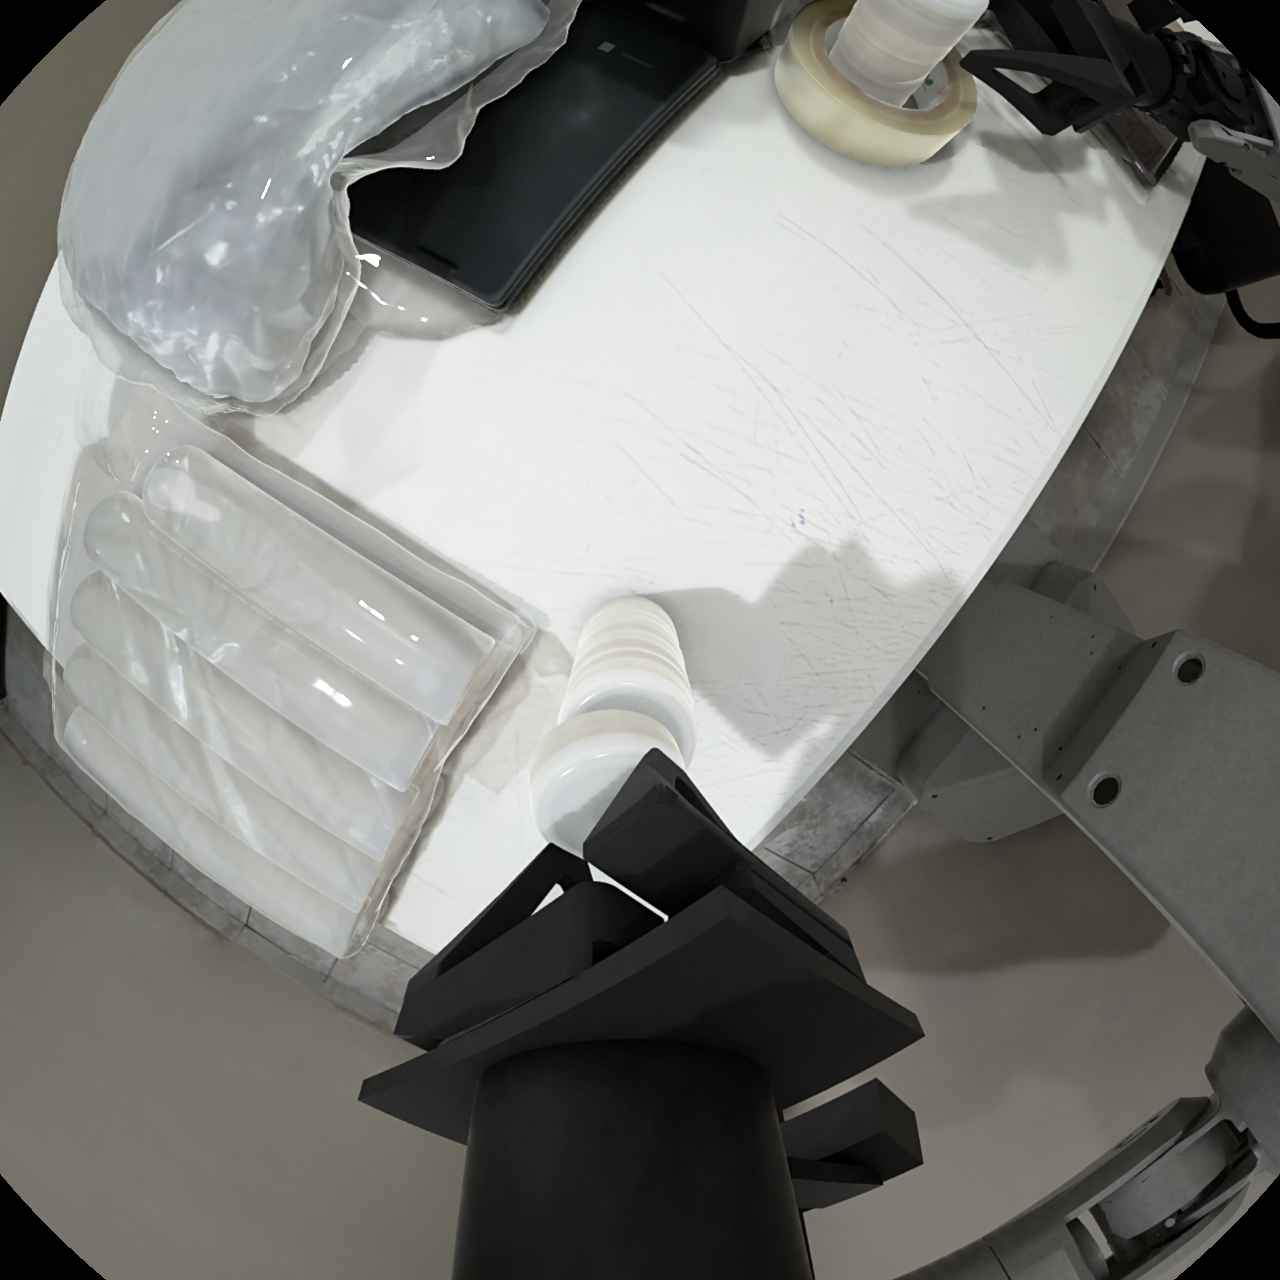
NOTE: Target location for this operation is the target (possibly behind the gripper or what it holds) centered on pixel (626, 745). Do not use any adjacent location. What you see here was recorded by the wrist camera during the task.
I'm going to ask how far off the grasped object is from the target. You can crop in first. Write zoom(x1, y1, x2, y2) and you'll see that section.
zoom(440, 580, 770, 910)
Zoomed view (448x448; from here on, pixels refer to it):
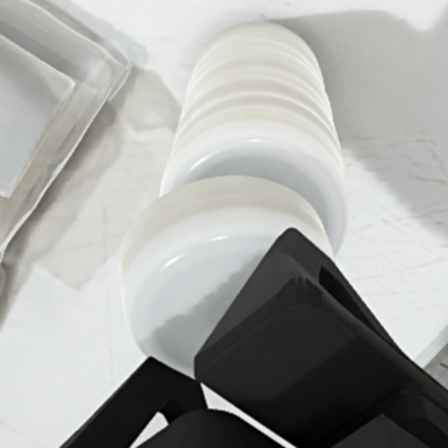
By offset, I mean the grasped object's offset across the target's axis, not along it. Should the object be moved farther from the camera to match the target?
No
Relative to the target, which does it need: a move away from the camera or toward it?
toward
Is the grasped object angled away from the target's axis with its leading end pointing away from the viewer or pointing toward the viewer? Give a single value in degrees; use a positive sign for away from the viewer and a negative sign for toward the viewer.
-10
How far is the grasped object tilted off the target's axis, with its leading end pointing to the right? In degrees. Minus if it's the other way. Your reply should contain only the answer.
-11
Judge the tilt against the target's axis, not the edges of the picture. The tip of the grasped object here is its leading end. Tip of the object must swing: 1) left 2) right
2
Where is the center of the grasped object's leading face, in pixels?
(224, 261)
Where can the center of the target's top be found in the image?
(253, 224)
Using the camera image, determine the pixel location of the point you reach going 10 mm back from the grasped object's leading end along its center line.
(229, 287)
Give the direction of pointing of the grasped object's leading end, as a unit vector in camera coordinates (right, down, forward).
[-0.19, -0.47, 0.86]
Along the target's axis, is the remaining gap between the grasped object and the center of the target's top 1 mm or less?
No
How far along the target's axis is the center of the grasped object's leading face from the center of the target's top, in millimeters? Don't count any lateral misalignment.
13 mm
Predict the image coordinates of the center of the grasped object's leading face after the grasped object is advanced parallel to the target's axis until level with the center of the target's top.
(225, 236)
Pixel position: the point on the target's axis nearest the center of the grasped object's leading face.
(253, 247)
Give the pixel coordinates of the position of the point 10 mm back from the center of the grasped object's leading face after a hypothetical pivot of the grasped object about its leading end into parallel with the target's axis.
(222, 281)
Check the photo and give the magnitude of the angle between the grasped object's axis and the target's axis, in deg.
15
